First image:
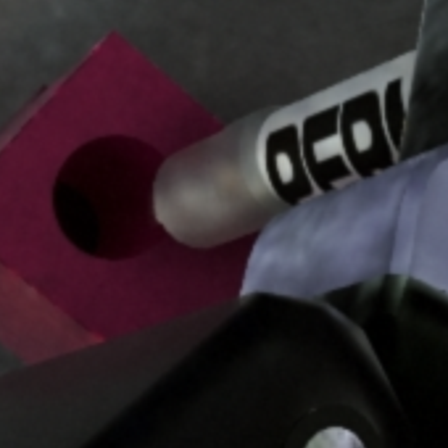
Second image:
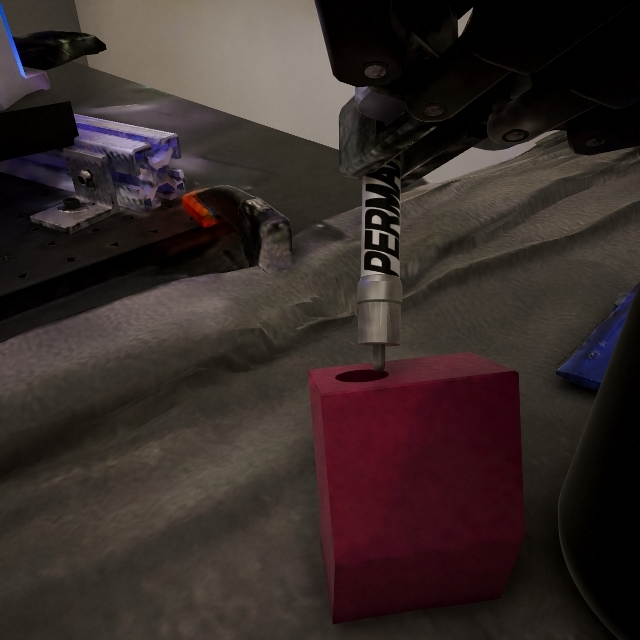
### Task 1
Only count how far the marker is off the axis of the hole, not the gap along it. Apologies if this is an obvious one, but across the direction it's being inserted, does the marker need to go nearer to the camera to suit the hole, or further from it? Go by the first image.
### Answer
nearer

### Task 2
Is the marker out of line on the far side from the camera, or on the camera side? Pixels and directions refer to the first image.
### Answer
On the far side from the camera, 4 mm.

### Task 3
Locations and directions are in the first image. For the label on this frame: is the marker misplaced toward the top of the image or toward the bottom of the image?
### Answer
Bottom

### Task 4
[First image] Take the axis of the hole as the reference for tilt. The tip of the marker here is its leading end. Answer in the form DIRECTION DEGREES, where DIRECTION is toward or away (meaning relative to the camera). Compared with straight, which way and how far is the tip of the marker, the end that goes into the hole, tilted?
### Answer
toward 16
